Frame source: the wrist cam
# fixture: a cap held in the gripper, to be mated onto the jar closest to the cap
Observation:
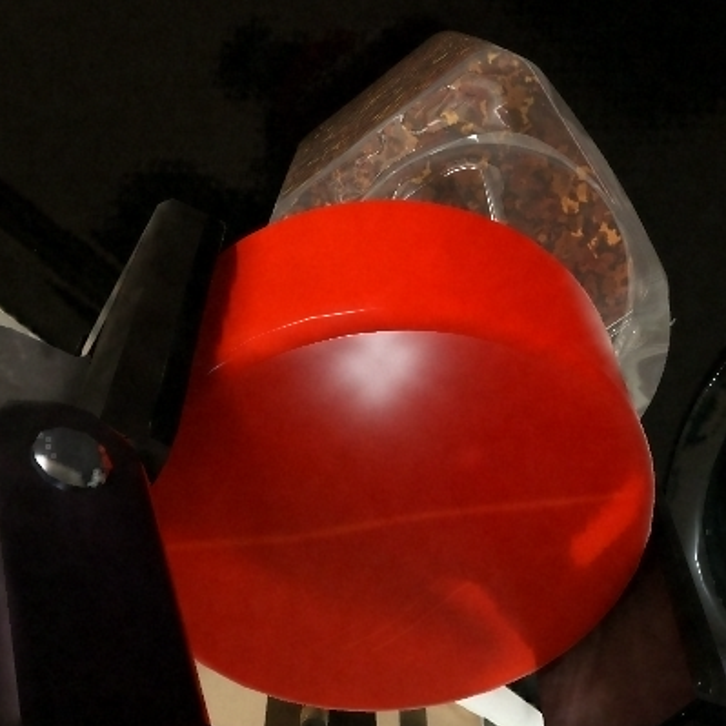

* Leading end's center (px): [383, 418]
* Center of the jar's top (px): [500, 346]
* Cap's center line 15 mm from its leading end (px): [390, 501]
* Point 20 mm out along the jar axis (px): [524, 399]
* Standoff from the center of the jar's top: 24.8 mm

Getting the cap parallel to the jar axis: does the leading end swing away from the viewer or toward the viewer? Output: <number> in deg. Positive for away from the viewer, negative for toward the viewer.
+12

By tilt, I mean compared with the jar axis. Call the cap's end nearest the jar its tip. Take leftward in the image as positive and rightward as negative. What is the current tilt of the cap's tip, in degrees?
-3°

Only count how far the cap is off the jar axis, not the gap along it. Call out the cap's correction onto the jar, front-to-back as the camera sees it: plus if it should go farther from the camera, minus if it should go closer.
+4.7 mm
